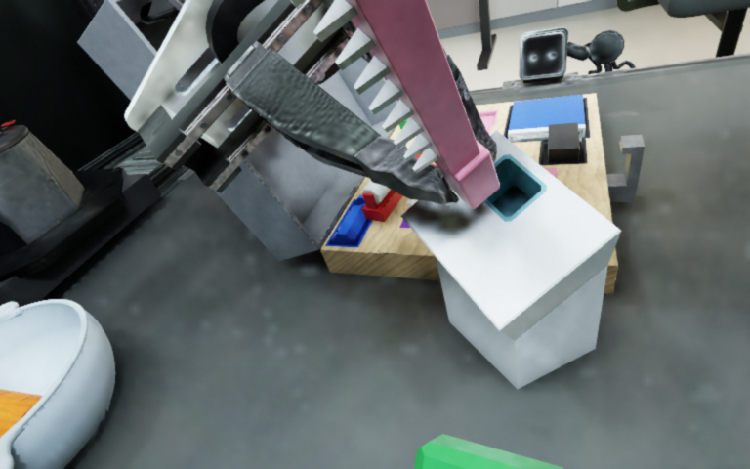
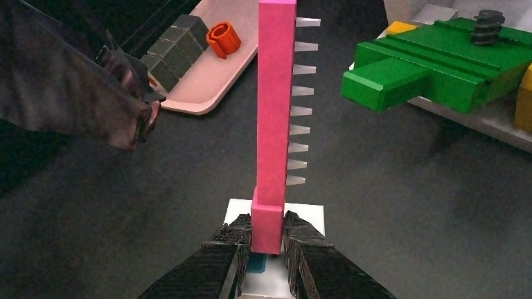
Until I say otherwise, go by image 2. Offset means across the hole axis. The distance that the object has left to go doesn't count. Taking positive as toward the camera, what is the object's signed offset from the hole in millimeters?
+4.4 mm

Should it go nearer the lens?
No

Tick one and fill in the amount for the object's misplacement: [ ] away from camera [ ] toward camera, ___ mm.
Toward camera, 4.4 mm

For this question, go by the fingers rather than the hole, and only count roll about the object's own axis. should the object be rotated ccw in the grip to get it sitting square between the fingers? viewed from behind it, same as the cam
yes

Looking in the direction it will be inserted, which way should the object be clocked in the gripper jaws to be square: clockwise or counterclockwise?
Counterclockwise

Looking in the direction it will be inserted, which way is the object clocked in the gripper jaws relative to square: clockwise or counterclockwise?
Clockwise

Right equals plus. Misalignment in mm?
9.0 mm

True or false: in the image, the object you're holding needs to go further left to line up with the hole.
True
